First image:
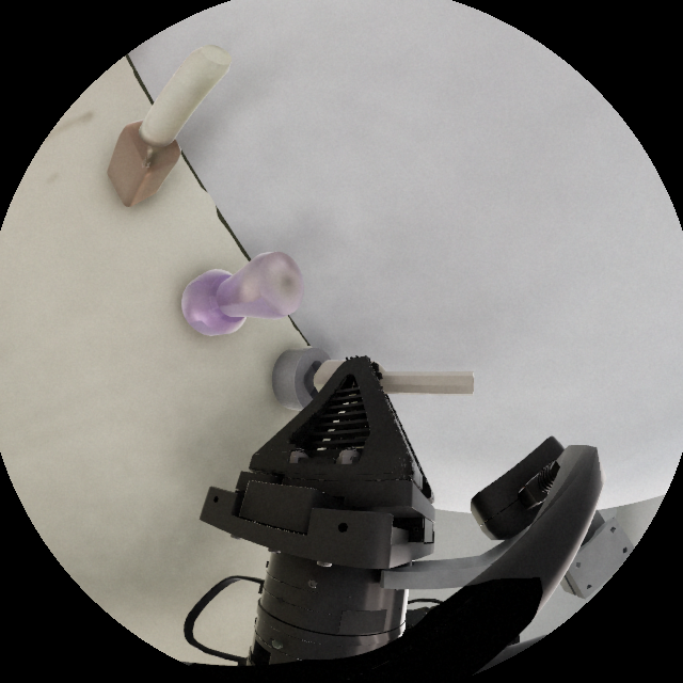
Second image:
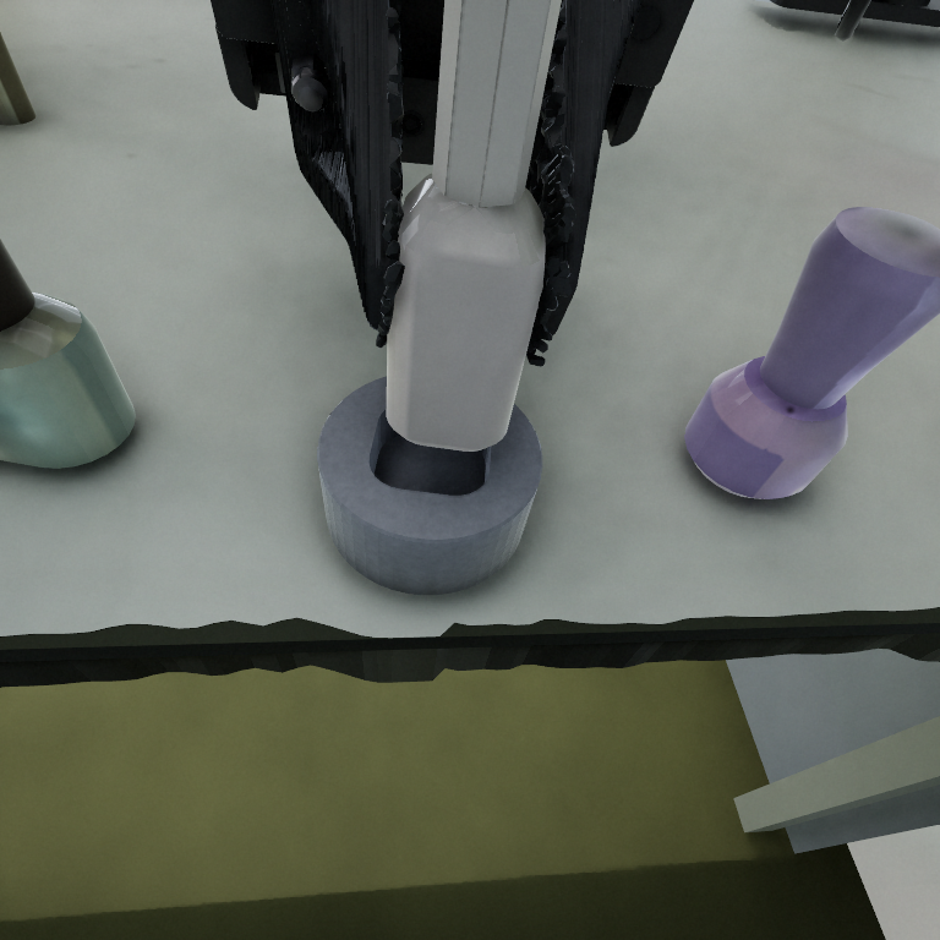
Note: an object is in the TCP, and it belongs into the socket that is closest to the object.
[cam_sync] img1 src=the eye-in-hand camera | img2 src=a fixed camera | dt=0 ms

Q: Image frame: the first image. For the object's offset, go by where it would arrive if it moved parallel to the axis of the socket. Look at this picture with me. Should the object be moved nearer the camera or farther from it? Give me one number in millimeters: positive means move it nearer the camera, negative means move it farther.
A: -2.8 mm

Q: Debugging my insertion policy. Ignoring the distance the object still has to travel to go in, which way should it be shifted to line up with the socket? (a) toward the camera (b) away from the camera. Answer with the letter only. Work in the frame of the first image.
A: b

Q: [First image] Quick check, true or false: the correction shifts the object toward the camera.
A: False
